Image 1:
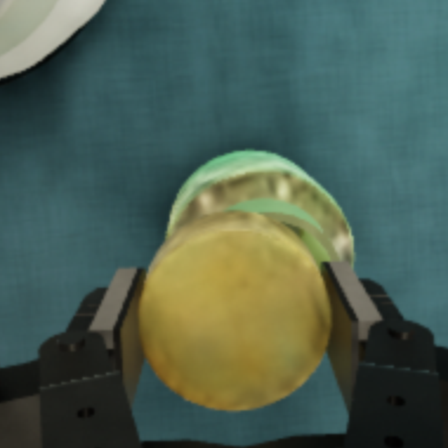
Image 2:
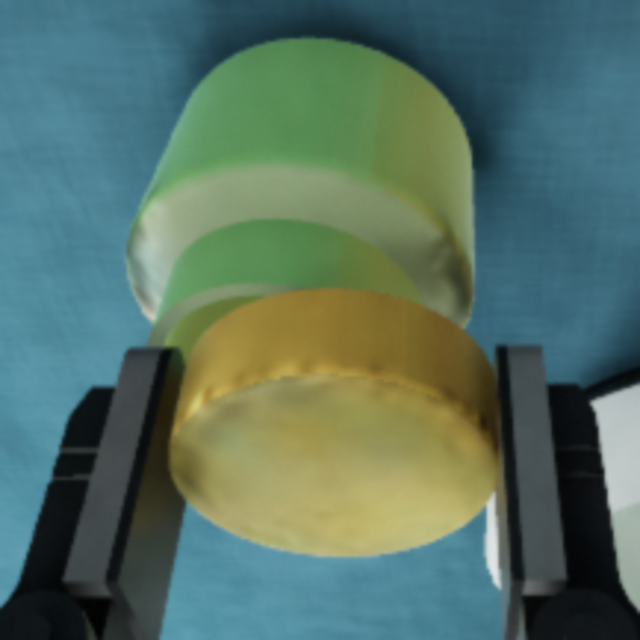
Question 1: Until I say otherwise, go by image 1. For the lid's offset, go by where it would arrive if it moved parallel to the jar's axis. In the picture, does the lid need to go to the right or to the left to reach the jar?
It needs to go to the right.
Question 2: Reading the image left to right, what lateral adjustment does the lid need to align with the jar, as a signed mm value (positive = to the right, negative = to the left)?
+9 mm
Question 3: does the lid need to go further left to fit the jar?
no
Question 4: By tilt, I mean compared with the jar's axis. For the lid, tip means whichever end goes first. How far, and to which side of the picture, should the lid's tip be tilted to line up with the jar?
4° to the left
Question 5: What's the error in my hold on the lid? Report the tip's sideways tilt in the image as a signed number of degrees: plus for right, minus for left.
4°
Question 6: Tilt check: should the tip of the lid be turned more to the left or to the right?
left
